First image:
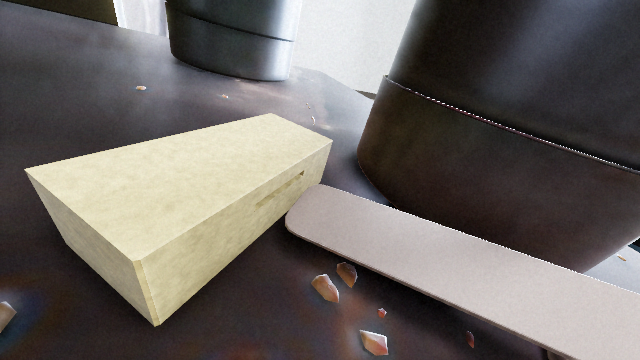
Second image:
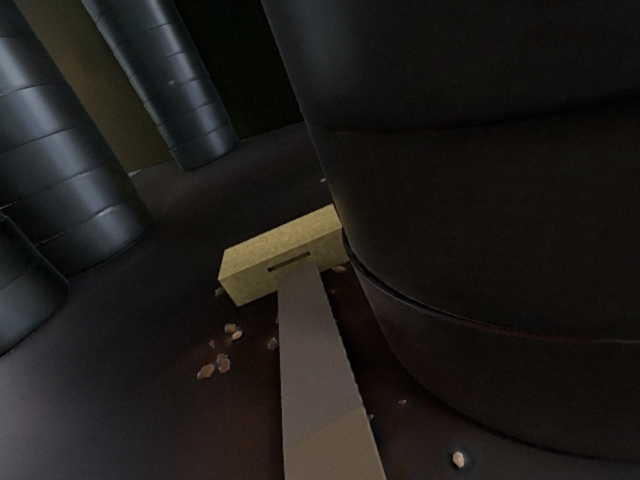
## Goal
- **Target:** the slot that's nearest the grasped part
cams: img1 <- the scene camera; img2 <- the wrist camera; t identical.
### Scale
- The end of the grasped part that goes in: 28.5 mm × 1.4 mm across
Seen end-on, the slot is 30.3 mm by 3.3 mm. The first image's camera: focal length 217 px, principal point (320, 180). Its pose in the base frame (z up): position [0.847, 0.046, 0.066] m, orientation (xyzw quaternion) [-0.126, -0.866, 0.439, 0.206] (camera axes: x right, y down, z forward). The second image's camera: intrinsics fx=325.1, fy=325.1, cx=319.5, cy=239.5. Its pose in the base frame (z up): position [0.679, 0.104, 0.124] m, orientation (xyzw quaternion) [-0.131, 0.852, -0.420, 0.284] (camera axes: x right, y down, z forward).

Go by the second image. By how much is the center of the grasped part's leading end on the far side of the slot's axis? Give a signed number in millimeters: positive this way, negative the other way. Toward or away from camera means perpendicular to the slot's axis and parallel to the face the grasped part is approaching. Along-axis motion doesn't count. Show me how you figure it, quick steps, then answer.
The second image: leading end at (295, 270), slot at (288, 261)
The first image: leading end at (297, 200), slot at (283, 187)
Let g be the gap along the axis, d the offset away from the second image's camera, and s the offset to the right in the second image
s ≈ 3.9 mm
In the second image it looks 5.8 mm out along the axis: 0.53 g + 0.85 d - 0.01 s = 5.8
In the first image it looks 7.1 mm out along the axis: 0.92 g + 0.14 d + 0.37 s = 7.1
Solving: g = 5.6 mm, d = 3.4 mm
=> 3.4
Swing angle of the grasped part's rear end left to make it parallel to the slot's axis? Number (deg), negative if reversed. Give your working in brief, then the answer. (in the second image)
Leading end at (295, 270)
50 mm back along its center line: (303, 314)
If it were straight, that would be at (302, 324)
The difference has a component of 1.8 px right
At about 1.98 px/mm, that's 1.8 / 1.98 = 0.9 mm
Its rear end leans asin(0.9 / 50) = 1° that way, so its leading end points left
=> 1
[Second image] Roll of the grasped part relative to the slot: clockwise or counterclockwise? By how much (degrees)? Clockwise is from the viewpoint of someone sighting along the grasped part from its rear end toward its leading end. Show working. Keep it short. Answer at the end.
Across its leading end, its midline runs from (281, 279) to (310, 261)
Matched to the slot, that would run from (280, 277) to (311, 263)
So it's rolled about 8° counterclockwise
=> 8 degrees counterclockwise
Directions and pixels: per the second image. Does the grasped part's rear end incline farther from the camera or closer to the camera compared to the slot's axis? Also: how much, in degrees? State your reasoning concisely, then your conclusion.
Leading end at (295, 270)
50 mm back along its center line: (303, 314)
If it were straight, that would be at (302, 324)
The difference has a component of 9.3 px closer to the camera
At about 1.5 px/mm, that's 9.3 / 1.5 = 6.2 mm
Its rear end leans asin(6.2 / 50) = 7° that way, so its leading end points farther from the camera
=> 7 degrees closer
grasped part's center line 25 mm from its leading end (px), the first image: (359, 225)
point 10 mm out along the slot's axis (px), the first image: (305, 200)
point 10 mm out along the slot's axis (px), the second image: (289, 270)
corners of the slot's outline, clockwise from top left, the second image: (266, 268), (309, 250), (311, 254), (268, 272)
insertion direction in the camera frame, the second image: [-0.14, -0.47, 0.87]
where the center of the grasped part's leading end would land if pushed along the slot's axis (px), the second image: (295, 265)
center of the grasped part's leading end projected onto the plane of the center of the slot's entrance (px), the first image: (285, 194)
